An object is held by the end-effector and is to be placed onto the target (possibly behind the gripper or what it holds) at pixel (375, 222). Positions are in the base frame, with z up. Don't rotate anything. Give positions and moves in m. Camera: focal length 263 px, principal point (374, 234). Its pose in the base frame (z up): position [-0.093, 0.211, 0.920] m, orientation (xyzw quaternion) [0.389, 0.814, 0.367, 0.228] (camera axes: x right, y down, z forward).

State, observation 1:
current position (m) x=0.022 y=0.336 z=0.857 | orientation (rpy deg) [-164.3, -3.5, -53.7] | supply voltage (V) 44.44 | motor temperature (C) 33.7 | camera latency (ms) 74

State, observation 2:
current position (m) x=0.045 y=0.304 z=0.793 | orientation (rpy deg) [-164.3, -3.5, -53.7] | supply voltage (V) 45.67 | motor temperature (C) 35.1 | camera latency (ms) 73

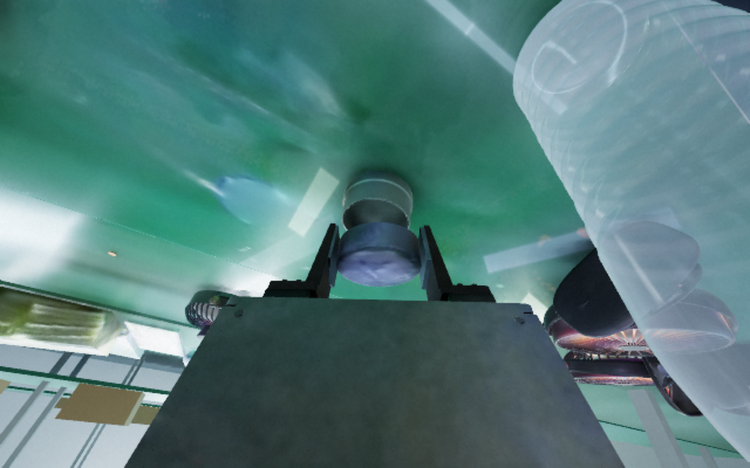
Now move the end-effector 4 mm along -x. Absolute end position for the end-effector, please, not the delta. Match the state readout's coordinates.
x=0.041 y=0.304 z=0.793
